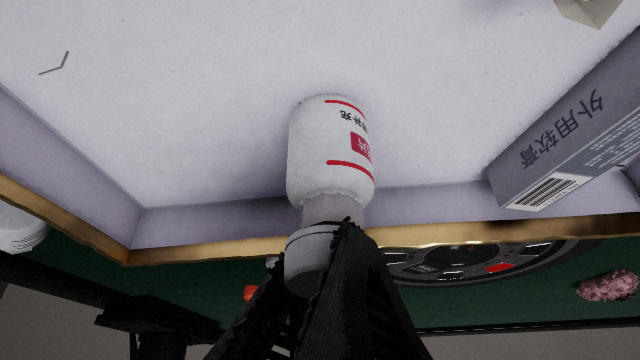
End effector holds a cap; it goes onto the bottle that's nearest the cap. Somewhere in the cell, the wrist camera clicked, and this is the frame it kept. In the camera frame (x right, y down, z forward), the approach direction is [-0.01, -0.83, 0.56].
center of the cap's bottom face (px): (325, 245)
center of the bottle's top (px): (331, 235)
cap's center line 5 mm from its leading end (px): (325, 258)
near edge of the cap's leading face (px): (324, 224)
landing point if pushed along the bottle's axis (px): (325, 237)
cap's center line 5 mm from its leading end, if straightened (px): (325, 258)
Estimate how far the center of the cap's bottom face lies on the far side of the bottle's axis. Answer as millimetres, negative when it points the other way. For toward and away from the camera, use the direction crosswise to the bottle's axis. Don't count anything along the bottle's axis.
1.8
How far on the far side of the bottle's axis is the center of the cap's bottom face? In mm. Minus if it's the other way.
1.8
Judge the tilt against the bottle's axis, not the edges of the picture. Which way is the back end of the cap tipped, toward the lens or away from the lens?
Toward the lens
